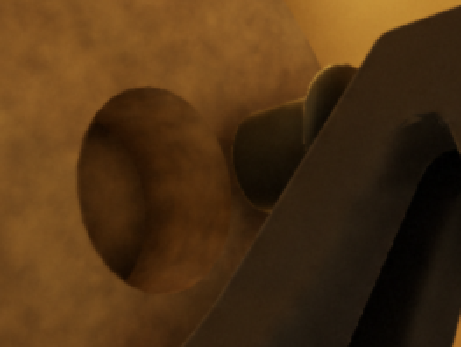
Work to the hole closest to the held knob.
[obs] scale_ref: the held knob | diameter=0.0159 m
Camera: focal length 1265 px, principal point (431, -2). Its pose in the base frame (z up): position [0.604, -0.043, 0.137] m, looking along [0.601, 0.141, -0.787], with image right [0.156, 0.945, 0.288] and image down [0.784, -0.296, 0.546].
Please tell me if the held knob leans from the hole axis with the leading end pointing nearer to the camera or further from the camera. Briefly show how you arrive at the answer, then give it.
Leading end at (261, 163)
10 mm back along its center line: (342, 144)
If it were straight, that would be at (337, 145)
The difference has a component of 6.2 px further from the camera
At about 6.15 px/mm, that's 6.2 / 6.15 = 1.0 mm
Its back end leans asin(1.0 / 10) = 6° that way, so its leading end points nearer to the camera
Final answer: Nearer
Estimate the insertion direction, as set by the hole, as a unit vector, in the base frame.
[0.37, -0.77, -0.52]
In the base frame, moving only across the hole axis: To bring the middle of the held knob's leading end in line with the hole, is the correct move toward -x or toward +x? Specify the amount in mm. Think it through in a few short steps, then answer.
Move toward the bottom of the picture ≈ 0.2 mm, along [0.74, -0.09, 0.67]
Move further from the camera ≈ -11.4 mm, along [0.56, 0.63, -0.53]
x: 0.2 × 0.74 + -11.4 × 0.56 = -6.2 mm
Final answer: -x, 6.2 mm
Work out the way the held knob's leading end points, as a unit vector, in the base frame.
[0.31, -0.83, -0.46]
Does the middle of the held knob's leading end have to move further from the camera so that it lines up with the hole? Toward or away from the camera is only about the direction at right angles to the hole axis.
No
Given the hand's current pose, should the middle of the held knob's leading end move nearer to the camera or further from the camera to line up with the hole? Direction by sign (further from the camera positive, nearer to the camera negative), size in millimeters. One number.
-11.4
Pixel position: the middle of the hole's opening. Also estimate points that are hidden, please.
(159, 188)
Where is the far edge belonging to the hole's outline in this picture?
(228, 172)
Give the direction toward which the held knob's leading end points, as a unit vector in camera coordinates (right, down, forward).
[-0.87, 0.24, 0.44]
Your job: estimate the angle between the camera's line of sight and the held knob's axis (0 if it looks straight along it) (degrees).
55 degrees
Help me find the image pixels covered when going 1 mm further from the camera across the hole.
7.6
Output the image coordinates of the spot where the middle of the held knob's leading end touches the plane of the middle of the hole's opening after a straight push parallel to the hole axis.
(236, 168)
